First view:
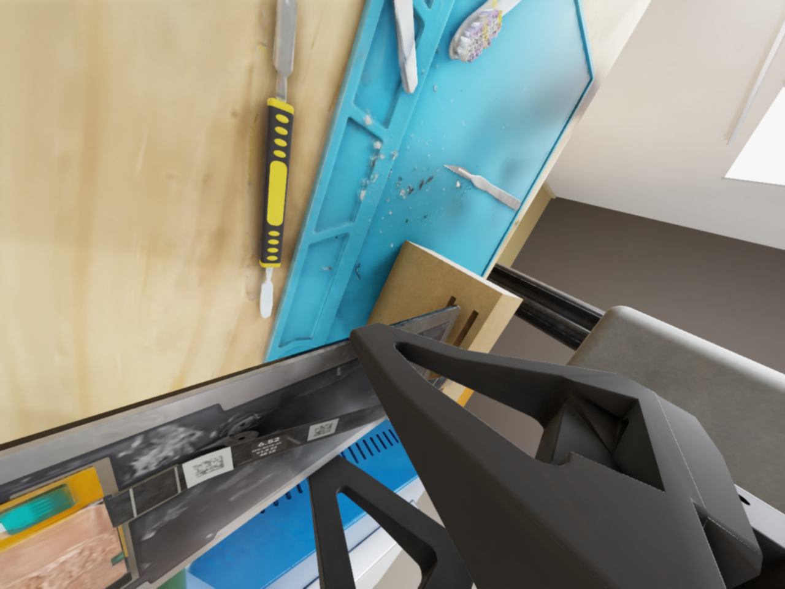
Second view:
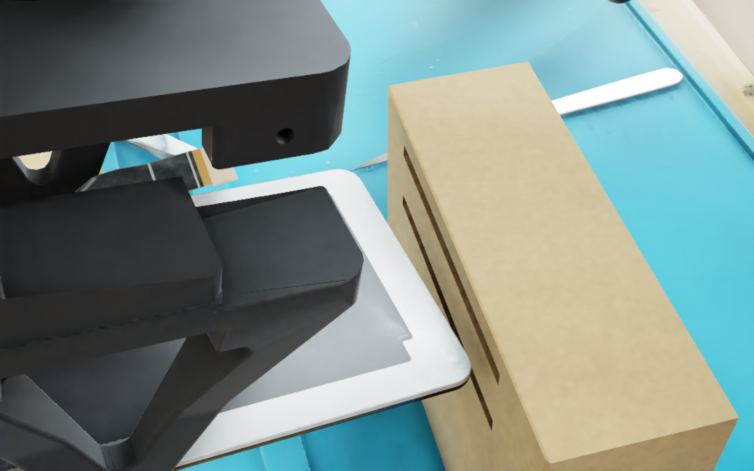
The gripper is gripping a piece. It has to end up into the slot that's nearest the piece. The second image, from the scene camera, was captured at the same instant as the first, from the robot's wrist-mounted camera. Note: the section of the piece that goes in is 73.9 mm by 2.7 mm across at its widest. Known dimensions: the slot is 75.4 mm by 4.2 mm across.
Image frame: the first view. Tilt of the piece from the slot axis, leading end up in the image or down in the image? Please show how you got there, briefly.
Leading end at [438, 352]
50 mm back along its center line: [387, 380]
If it were straight, that would be at [384, 359]
The difference has a component of 21.4 px down in the image
At about 2.07 px/mm, that's 21.4 / 2.07 = 10.3 mm
Its back end leans asin(10.3 / 50) = 12° that way, so its leading end points up in the image
=> up
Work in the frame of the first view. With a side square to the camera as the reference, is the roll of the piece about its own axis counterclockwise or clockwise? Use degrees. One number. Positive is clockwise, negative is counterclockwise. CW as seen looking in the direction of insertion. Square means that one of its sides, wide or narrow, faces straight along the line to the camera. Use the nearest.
-28
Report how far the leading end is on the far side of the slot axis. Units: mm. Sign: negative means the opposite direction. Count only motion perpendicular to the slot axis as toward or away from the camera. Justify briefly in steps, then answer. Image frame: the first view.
The first view: leading end at [438, 352], slot at [447, 359]
The second view: leading end at [410, 264], slot at [446, 253]
Let g be the gap along the axis, d the offset away from the first view's camera, and s the offset downward in the first view
s ≈ -5.1 mm
In the first view it looks 5.2 mm out along the axis: 0.52 g + 0.85 d + 0.02 s = 5.2
In the second view it looks 9.1 mm out along the axis: 0.97 g + 0.01 d - 0.23 s = 9.1
Solving: g = 8.2 mm, d = 1.2 mm
=> 1.2
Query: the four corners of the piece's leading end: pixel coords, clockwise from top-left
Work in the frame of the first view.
[457, 306], [461, 309], [421, 391], [418, 389]
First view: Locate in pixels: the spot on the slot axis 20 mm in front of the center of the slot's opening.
[430, 362]
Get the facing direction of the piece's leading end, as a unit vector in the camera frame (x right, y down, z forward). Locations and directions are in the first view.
[0.64, -0.10, 0.76]
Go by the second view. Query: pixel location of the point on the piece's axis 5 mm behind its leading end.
[392, 268]
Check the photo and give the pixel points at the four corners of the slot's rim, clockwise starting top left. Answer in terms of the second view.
[403, 144], [499, 374], [498, 385], [403, 156]
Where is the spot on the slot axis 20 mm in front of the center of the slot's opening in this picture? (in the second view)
[365, 269]
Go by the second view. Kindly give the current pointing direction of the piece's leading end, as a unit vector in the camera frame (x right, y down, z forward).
[0.91, -0.20, 0.37]
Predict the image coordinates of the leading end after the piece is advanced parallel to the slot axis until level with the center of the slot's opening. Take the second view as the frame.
[442, 258]
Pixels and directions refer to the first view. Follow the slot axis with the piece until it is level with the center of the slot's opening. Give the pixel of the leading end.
[444, 351]
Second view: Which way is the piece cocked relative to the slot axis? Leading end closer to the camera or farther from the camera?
farther
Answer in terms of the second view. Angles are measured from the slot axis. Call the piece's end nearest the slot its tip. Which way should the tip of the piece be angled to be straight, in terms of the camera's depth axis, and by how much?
Toward the camera, 12°
